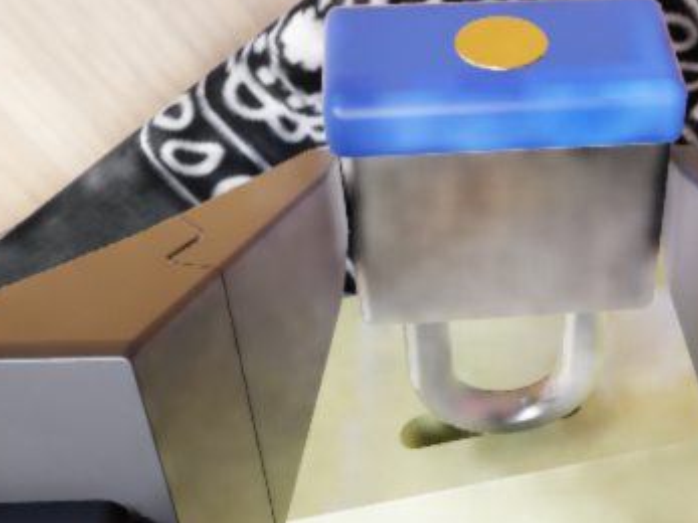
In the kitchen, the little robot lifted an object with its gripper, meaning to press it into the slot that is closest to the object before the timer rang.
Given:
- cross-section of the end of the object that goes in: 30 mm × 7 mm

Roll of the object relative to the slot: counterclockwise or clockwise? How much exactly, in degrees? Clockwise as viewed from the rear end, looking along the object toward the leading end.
counterclockwise, 4°
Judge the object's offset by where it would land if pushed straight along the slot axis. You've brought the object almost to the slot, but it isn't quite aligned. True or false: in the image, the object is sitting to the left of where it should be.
False
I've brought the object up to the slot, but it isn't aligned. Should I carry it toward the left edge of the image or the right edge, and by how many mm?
The left edge, 1.9 mm
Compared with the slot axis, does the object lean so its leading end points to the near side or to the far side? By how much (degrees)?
far side, 14°
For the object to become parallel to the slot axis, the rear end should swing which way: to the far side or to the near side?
far side
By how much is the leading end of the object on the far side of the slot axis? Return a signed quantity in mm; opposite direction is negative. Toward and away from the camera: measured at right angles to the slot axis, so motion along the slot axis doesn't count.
-6.9
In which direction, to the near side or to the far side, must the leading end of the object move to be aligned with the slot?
far side
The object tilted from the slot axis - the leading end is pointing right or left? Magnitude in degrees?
left, 12°
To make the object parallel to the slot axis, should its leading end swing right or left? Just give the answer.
right
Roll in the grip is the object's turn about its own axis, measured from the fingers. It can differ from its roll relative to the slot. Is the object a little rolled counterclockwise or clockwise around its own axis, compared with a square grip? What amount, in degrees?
counterclockwise, 3°
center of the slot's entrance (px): [490, 416]
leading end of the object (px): [506, 426]
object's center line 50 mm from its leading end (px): [503, 180]
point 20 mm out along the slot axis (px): [456, 320]
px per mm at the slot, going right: 6.0
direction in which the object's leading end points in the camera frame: [-0.04, 0.67, 0.74]
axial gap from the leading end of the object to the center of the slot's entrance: 2.2 mm
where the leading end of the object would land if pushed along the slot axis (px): [510, 436]
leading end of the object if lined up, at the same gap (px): [487, 406]
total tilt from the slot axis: 18°
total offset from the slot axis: 7.1 mm
